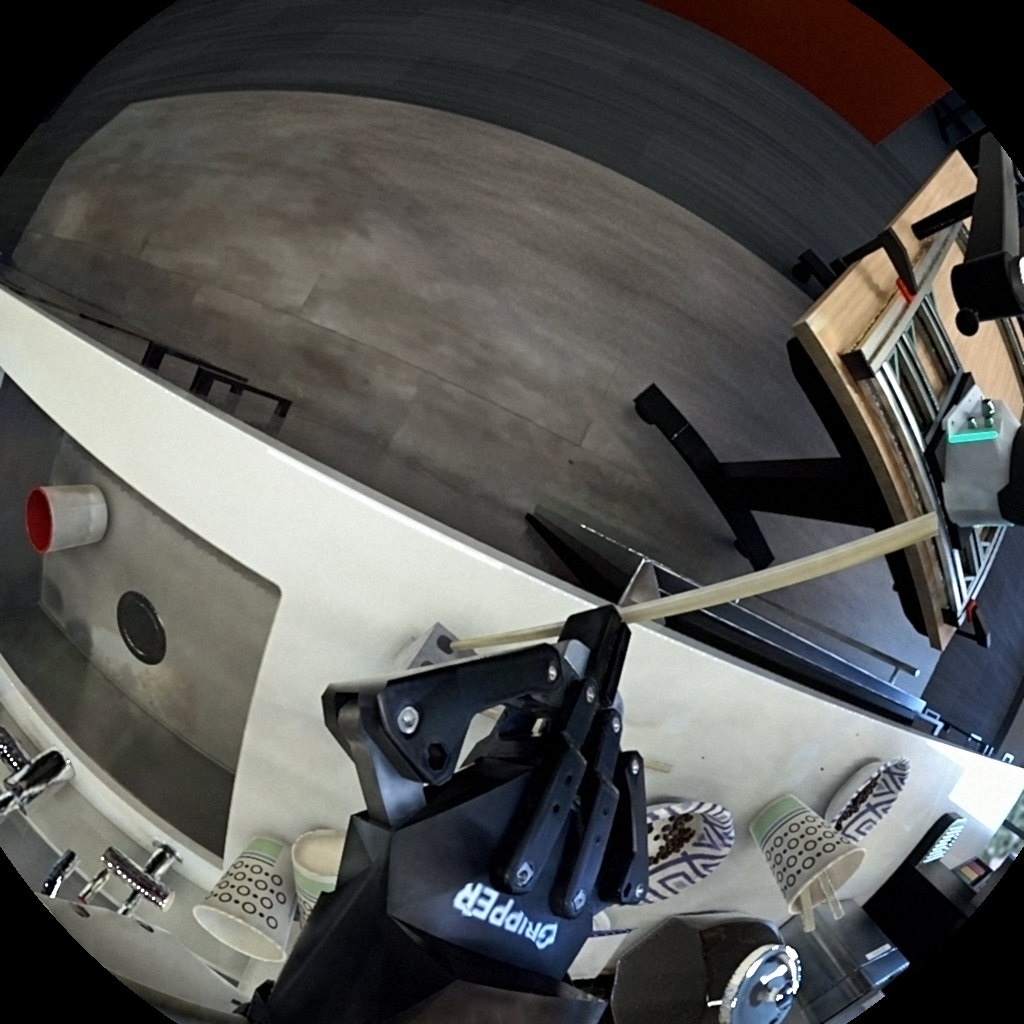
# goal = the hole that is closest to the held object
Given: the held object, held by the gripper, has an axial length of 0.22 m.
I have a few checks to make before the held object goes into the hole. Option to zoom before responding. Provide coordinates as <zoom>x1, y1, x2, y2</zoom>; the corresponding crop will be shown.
<zoom>410, 570, 510, 670</zoom>
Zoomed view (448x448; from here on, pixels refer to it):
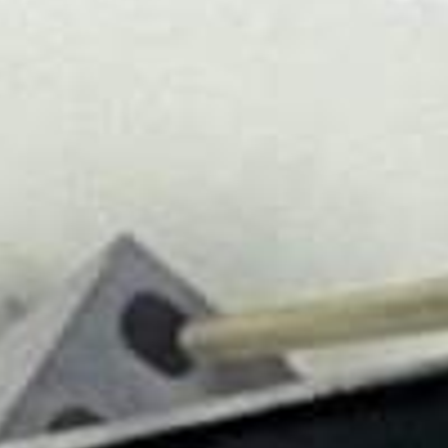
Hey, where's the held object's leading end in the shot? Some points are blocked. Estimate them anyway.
(196, 341)
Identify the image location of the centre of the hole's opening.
(161, 333)
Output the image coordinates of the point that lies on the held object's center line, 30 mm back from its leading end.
(369, 317)
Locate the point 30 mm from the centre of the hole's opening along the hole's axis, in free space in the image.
(302, 222)
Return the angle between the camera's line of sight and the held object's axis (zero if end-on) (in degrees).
39°
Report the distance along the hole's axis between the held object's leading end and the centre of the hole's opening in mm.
2.4 mm
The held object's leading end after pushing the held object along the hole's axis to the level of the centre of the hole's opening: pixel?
(185, 349)
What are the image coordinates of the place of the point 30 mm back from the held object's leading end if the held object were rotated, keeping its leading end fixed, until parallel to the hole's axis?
(340, 230)
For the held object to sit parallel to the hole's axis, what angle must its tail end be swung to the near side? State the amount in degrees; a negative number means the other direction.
-7
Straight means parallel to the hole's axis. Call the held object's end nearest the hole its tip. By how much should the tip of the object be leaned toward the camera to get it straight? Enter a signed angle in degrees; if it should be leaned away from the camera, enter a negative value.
7°
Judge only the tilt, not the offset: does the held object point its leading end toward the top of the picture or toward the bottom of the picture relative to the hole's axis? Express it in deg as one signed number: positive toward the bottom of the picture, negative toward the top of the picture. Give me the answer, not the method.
-18
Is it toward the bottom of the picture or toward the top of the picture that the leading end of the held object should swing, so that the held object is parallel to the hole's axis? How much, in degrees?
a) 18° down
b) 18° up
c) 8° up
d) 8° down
a
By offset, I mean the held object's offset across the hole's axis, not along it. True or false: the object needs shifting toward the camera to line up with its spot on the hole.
True
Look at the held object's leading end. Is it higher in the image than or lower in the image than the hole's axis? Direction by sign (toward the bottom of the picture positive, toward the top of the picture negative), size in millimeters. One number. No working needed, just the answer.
3.3
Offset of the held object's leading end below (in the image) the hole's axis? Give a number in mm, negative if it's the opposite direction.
3.3
